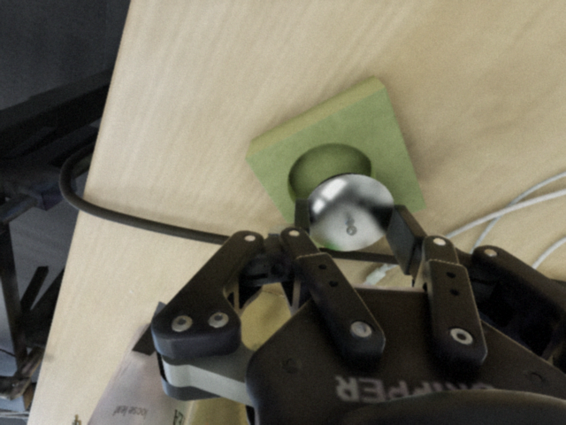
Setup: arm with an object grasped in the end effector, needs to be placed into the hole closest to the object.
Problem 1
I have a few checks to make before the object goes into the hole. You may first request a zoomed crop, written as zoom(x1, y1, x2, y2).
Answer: zoom(260, 50, 470, 260)
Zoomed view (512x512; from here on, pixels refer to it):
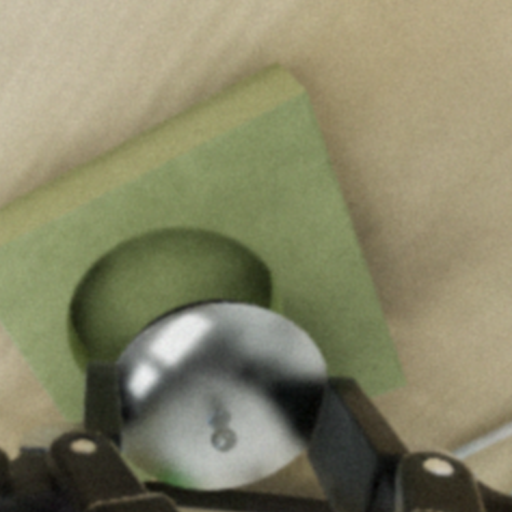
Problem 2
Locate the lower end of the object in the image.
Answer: (210, 386)
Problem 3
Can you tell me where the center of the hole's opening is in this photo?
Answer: (173, 328)
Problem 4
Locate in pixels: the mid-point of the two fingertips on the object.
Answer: (211, 400)
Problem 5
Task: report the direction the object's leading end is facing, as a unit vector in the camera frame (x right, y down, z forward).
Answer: [0.05, -0.53, 0.85]
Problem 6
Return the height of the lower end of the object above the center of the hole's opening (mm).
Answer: 20 mm
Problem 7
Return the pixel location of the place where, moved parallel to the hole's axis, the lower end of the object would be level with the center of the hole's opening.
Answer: (201, 343)
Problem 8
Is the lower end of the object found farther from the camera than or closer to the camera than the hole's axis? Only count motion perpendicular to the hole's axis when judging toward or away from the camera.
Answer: farther
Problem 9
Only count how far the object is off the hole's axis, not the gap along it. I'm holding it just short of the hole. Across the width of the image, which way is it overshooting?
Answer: To the right.
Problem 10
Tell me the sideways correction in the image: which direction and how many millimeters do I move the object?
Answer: Left, 6 mm
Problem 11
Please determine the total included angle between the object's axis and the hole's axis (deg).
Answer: 2 degrees
